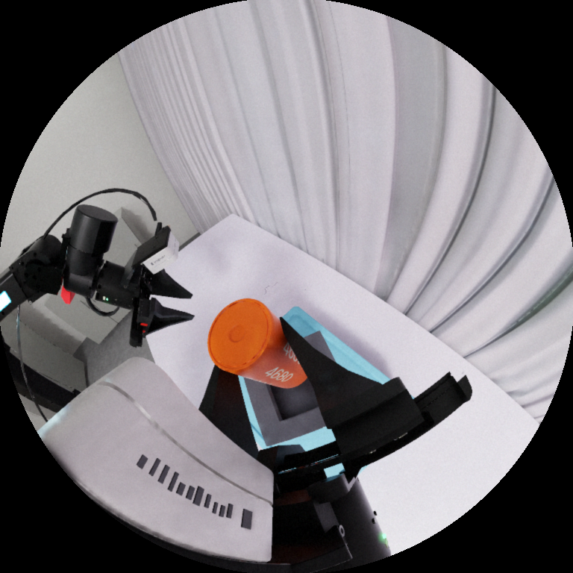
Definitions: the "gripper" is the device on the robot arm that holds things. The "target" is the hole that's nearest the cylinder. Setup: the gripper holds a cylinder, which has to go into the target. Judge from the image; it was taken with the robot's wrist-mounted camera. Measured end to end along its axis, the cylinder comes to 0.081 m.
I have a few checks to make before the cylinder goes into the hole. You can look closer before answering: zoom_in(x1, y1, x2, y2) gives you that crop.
zoom_in(180, 260, 380, 460)
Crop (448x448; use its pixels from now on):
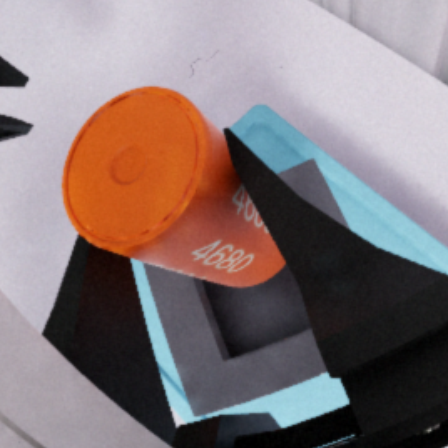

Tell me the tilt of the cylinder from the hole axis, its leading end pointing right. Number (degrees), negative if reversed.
11.8

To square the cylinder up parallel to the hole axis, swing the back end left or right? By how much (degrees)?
11.8° right

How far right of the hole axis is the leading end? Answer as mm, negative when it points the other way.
-4

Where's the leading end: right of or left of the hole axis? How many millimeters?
4 mm left

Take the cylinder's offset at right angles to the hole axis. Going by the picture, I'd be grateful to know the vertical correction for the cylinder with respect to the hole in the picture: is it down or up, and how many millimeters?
Down, 22 mm

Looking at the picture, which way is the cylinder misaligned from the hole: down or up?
Up

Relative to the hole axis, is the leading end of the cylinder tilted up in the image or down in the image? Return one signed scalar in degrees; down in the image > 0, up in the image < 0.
-1.3

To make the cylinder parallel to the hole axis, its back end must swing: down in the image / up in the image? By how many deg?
1.3° up
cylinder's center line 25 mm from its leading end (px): (217, 217)
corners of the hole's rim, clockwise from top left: (184, 254), (290, 212), (339, 316), (223, 361)
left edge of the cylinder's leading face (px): (191, 235)
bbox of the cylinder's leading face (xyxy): [192, 178, 298, 287]
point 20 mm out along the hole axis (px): (251, 280)

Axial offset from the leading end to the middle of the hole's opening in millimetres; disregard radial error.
Unclear from nearly end-on: roughly 0 to 17 mm. A side view would settle it.
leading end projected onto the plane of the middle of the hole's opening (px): (247, 238)
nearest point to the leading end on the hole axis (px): (254, 282)
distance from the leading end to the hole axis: 22 mm
